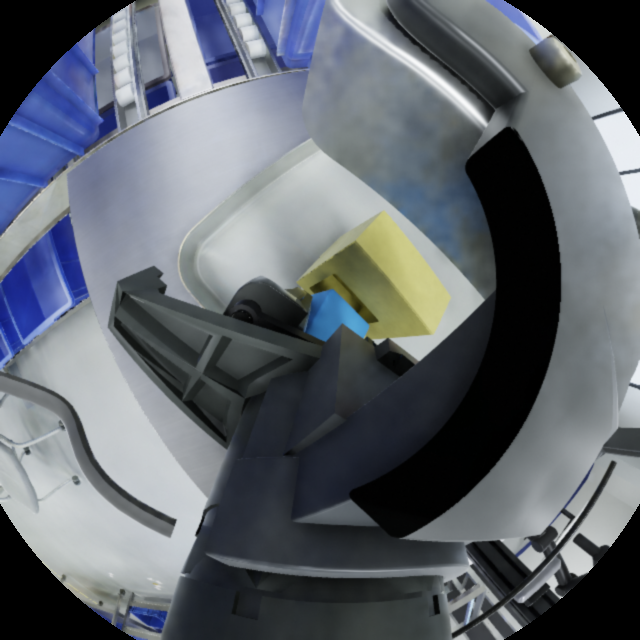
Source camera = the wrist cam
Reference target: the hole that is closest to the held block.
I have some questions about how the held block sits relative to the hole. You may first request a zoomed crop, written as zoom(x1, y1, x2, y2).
zoom(270, 230, 400, 360)
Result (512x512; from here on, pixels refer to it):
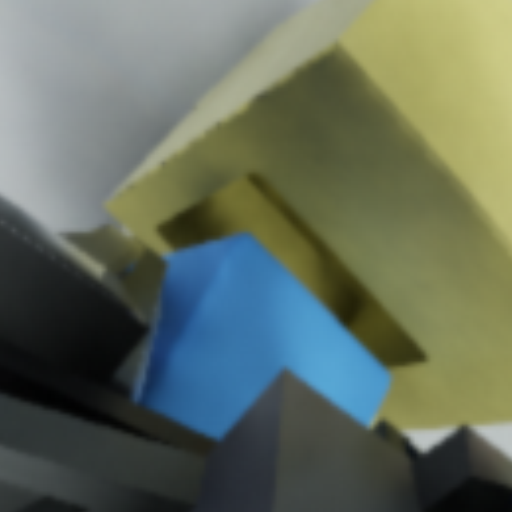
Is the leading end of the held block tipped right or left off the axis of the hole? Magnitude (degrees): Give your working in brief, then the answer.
Leading end at [258, 316]
20 mm back along its center line: [203, 412]
If it were straight, that would be at [188, 403]
The difference has a component of 17.5 px right
At about 6.18 px/mm, that's 17.5 / 6.18 = 2.8 mm
Its back end leans asin(2.8 / 20) = 8° that way, so its leading end points left
So: Left, 8°
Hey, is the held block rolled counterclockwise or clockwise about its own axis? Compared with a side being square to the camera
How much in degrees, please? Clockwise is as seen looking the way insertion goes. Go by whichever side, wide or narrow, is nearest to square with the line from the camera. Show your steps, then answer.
Across its leading end, its midline runs from [183, 245] to [326, 381]
Square to the camera, that would run from [162, 262] to [353, 370]
So it's rolled about 29° clockwise
So: Clockwise, 29°
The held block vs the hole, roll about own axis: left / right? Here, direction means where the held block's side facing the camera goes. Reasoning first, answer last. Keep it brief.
Across its leading end, its midline runs from [183, 245] to [326, 381]
Matched to the hole, that would run from [174, 248] to [336, 379]
So it's rolled about 9° right
So: Right
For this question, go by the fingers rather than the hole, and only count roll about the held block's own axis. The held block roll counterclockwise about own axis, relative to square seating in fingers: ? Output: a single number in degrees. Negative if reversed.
-15
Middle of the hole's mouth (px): [283, 289]
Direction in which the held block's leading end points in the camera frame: [0.47, -0.79, 0.39]
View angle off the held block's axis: 63°
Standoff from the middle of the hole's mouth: 6.8 mm
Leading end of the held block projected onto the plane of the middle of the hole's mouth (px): [280, 288]
